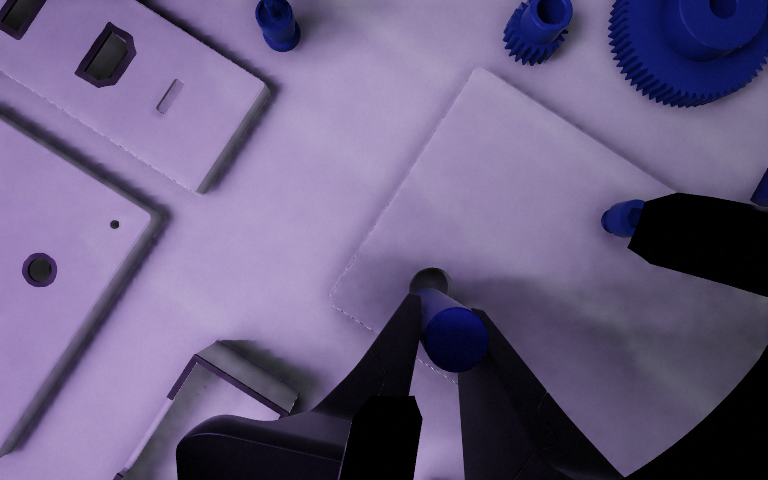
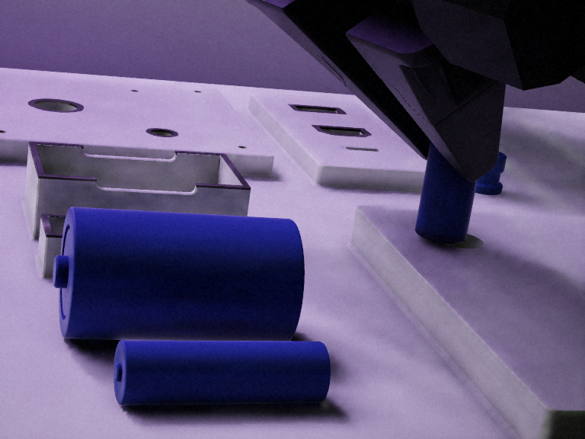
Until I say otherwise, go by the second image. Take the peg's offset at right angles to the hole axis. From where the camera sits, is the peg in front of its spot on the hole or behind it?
in front
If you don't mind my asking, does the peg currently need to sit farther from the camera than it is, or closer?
farther
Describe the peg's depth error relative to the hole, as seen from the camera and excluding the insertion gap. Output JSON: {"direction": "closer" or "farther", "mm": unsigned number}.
{"direction": "closer", "mm": 4.5}
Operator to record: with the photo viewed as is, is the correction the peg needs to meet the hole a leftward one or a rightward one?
Rightward
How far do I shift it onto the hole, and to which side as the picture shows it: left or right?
5.3 mm to the right
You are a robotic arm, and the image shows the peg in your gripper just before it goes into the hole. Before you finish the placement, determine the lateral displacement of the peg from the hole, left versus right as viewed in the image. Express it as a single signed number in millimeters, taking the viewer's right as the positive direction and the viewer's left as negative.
-5.3 mm
